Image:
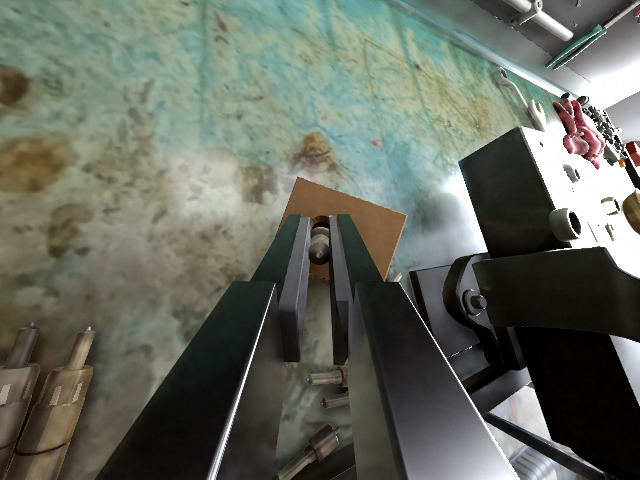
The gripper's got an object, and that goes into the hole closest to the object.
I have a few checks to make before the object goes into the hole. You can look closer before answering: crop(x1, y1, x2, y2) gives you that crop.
crop(270, 170, 370, 270)
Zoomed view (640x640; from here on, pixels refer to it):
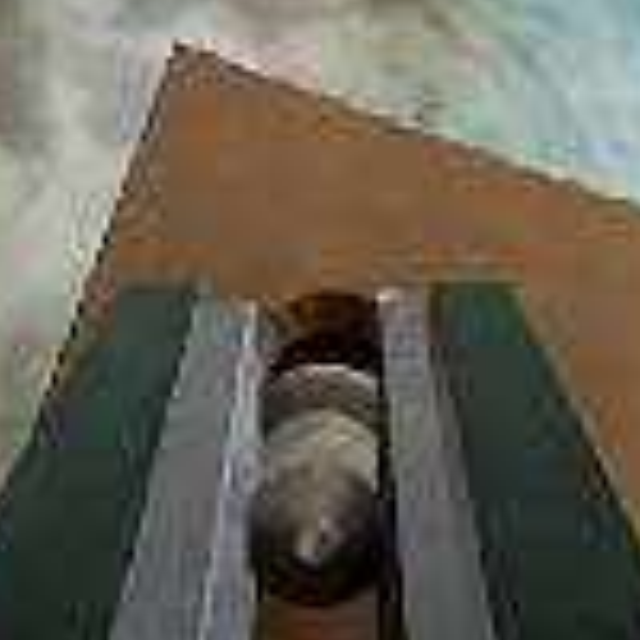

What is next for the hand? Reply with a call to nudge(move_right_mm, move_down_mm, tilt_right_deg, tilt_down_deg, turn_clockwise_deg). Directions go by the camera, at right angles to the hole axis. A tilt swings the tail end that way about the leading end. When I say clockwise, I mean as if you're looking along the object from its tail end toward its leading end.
nudge(0.5, -6.1, 0, -7, 0)
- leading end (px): (324, 456)
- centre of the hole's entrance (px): (330, 382)
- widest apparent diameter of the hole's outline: 184 px
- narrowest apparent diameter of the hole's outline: 180 px
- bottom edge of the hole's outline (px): (331, 474)
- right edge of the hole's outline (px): (423, 382)
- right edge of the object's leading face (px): (416, 456)
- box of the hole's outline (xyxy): [239, 291, 422, 473]
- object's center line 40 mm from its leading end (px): (316, 529)
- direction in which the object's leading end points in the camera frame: [0.01, -0.08, 1.00]

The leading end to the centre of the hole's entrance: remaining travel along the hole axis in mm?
Unclear when looking along the axis: probably 0 to 12 mm. A look from the side would help.
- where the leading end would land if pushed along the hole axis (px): (325, 458)
